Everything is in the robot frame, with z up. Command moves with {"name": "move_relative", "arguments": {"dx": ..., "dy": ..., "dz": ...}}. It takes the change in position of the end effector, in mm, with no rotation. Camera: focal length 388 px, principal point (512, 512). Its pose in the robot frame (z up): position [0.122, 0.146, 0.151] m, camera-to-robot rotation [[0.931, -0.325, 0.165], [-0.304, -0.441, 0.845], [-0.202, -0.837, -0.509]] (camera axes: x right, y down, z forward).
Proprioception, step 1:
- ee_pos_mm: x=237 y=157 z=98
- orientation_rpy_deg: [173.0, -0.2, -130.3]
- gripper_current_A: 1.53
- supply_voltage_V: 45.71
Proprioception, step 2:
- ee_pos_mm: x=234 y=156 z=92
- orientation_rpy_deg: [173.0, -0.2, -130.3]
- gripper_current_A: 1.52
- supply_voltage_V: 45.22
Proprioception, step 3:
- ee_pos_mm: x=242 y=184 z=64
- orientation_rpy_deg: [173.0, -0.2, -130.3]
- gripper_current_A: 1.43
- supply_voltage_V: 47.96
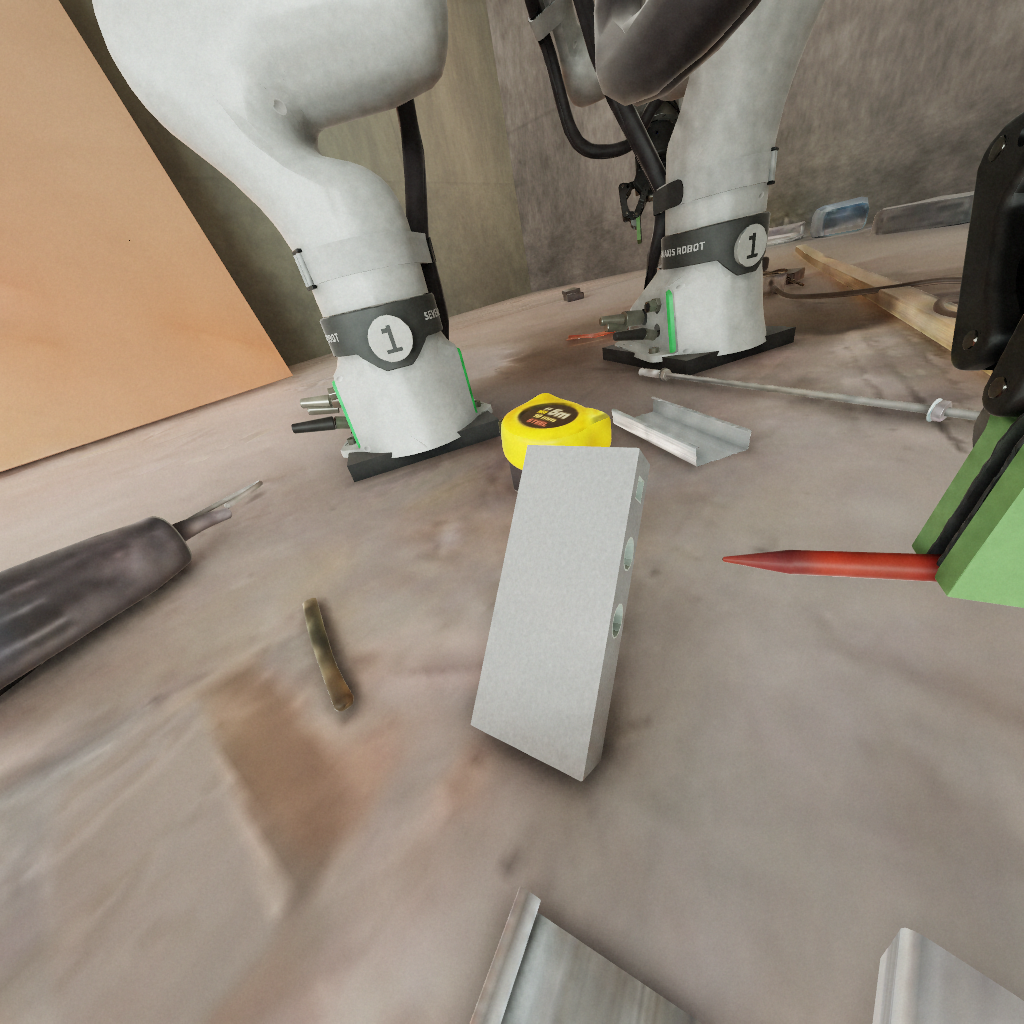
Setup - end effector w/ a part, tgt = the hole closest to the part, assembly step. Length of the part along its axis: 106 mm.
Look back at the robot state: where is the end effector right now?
x=242 y=184 z=64
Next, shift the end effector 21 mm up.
{"name": "move_relative", "arguments": {"dx": 0, "dy": 0, "dz": 21}}
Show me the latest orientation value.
[173.0, -0.2, -130.3]
